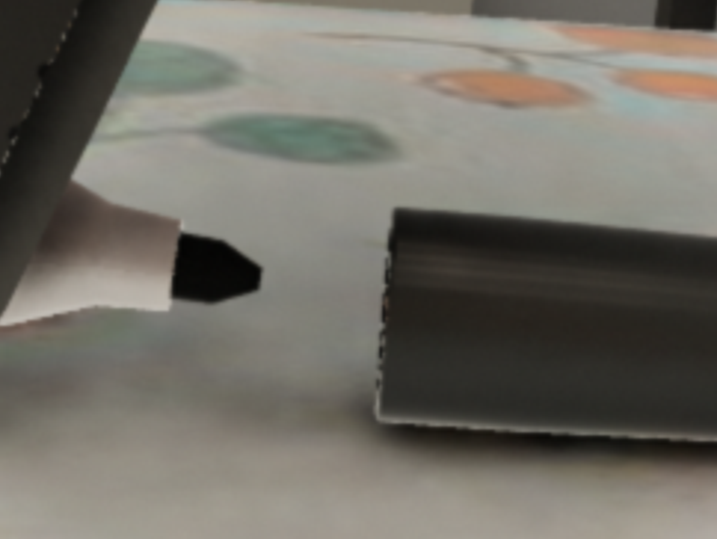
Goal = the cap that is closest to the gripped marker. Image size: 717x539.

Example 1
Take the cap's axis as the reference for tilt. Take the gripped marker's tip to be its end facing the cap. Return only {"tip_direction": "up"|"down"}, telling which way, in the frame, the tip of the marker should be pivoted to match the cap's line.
{"tip_direction": "up"}
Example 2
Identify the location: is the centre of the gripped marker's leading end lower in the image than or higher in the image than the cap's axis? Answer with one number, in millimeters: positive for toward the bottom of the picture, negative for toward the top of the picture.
-1.8
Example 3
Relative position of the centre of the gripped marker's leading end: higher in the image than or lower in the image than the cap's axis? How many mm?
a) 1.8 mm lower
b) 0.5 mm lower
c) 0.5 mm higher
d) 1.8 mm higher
d
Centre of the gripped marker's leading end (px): [260, 279]
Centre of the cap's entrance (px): [383, 313]
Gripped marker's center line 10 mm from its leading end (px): [117, 256]
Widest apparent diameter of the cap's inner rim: 181 px
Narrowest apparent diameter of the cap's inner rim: 4 px
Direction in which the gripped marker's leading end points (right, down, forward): [0.98, 0.16, 0.09]
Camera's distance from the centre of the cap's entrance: 14.0 cm
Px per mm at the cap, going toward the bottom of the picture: 14.1
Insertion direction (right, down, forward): [1.00, 0.08, 0.05]
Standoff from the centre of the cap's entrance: 8.8 mm
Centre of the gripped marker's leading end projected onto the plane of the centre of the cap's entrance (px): [386, 288]
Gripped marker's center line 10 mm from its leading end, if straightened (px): [117, 268]
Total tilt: 5°
